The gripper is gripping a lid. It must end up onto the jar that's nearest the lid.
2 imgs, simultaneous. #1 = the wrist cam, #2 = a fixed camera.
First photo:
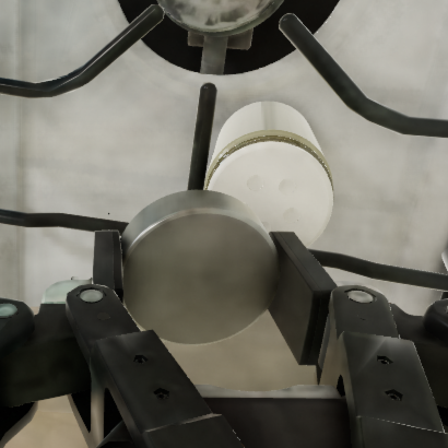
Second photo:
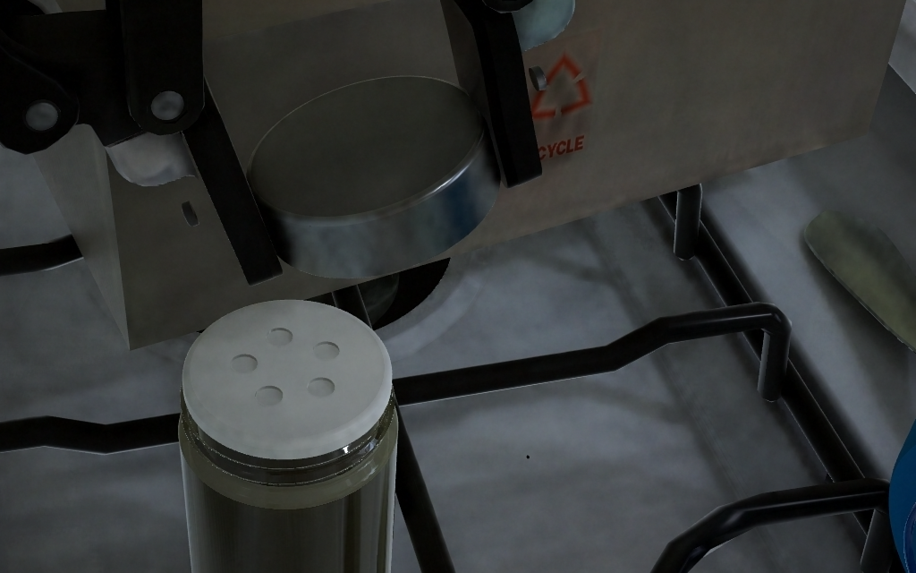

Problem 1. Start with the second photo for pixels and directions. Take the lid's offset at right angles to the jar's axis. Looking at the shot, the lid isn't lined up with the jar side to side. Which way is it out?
Right

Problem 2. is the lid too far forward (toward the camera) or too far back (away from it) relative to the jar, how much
too far back, 15.1 mm

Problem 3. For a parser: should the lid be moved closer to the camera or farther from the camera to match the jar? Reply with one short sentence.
It should be moved closer to the camera.

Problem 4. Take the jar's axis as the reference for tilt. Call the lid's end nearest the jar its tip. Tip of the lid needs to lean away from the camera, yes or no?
Yes

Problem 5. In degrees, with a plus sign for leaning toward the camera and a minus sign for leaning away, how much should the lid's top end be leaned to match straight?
+3°

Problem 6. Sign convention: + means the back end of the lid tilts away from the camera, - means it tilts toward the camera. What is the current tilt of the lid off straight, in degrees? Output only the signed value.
+3

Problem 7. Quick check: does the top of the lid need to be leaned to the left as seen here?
No.

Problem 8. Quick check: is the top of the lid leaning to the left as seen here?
Yes.
